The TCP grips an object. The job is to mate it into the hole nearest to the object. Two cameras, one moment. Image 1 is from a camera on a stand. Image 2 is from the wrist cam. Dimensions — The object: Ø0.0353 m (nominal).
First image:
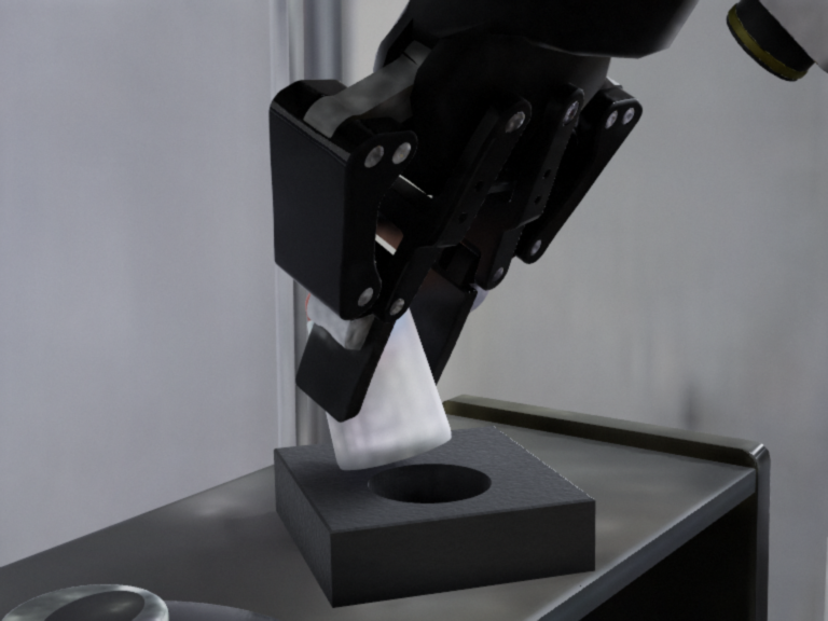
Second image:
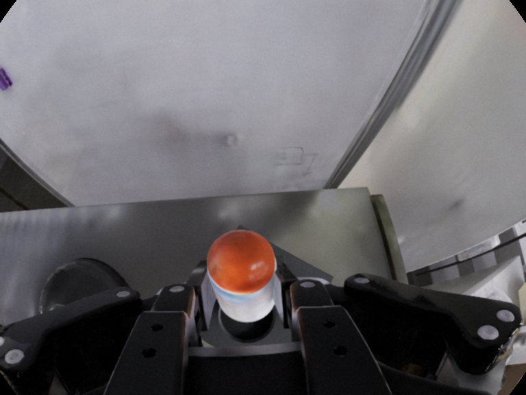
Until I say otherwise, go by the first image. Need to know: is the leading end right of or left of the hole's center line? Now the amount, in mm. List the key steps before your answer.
Leading end at (396, 453), hole at (429, 482)
Gap along the axis ≈ 6.4 mm
Pushed straight in, it lands at (396, 473)
Its miss has a component of 32.9 px left
Scale that way ≈ 3.37 px/mm
Offset = 32.9 / 3.37 = 9.8 mm
Answer: Left, 9.8 mm

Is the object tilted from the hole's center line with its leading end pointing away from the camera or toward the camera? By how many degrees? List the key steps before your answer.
If it were straight, the object would be seen about 73° from end-on
It's seen about 82° from end-on
Its rear end leans 82 - 73 = 9° away from the camera, so its leading end points toward the camera
Answer: Toward, 9 deg

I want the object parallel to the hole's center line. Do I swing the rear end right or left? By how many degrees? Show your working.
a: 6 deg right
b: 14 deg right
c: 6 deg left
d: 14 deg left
Leading end at (396, 453)
20 mm back along its center line: (378, 389)
If it were straight, that would be at (394, 388)
The difference has a component of 16.7 px left
At about 3.36 px/mm, that's 16.7 / 3.36 = 5.0 mm
Its rear end leans asin(5.0 / 20) = 14° that way, so its leading end points right
Answer: b

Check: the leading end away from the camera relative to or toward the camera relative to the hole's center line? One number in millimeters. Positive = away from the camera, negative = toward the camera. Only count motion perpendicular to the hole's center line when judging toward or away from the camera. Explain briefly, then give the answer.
Leading end at (396, 453), hole at (429, 482)
Gap along the axis ≈ 6.4 mm
Pushed straight in, it lands at (396, 473)
Its miss has a component of 9.4 px away from the camera
Scale that way ≈ 1.06 px/mm
Offset = 9.4 / 1.06 = 8.9 mm
Answer: 8.9

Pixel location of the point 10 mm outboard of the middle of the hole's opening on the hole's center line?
(429, 449)

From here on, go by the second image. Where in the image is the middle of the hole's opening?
(247, 315)

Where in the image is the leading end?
(246, 295)

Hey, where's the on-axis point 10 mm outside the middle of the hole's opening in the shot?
(247, 316)

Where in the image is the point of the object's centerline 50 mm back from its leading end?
(240, 258)

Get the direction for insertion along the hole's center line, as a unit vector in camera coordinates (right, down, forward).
[-0.08, 0.47, 0.88]

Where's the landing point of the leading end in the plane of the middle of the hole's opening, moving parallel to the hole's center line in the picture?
(246, 296)

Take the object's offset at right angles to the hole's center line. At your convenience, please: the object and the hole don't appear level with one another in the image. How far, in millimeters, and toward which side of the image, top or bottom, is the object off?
Toward the top, 13.2 mm

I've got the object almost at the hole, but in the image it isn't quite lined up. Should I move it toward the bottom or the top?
bottom
